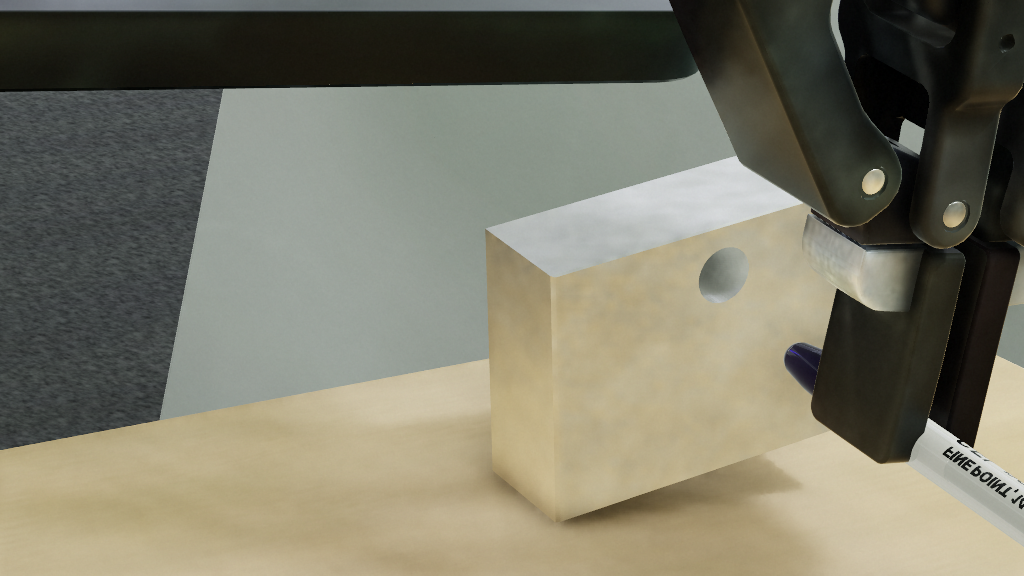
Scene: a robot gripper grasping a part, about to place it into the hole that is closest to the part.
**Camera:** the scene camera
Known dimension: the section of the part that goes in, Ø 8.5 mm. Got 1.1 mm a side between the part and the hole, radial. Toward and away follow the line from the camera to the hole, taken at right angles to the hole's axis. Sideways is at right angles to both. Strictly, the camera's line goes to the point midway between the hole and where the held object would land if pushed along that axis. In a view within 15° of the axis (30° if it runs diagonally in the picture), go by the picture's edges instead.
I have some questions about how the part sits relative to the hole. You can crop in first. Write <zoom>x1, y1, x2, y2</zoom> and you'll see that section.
<zoom>640, 220, 840, 420</zoom>
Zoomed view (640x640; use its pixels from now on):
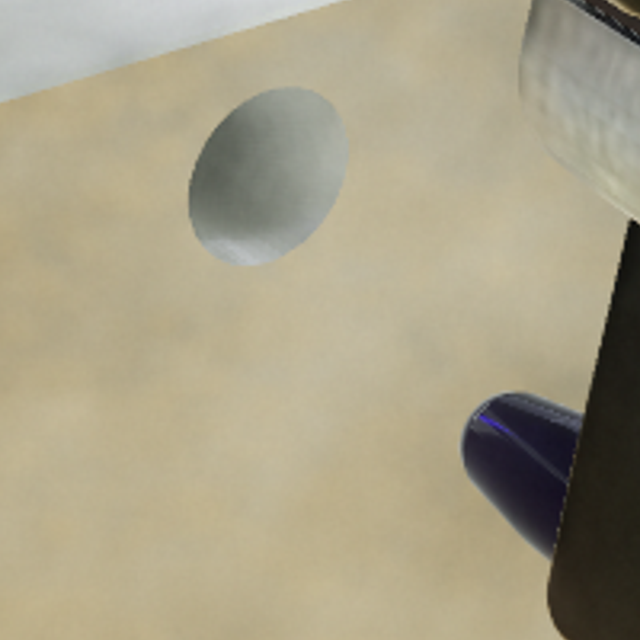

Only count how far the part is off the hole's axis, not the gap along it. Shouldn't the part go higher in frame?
Yes

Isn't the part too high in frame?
No

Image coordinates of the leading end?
[491, 429]

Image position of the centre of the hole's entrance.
[268, 176]

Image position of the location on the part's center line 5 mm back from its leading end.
[544, 467]

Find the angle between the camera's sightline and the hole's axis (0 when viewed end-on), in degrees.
43

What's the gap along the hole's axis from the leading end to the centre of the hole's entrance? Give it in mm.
24 mm

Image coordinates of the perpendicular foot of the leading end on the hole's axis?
[516, 345]

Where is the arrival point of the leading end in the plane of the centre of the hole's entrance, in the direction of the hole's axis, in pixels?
[244, 258]
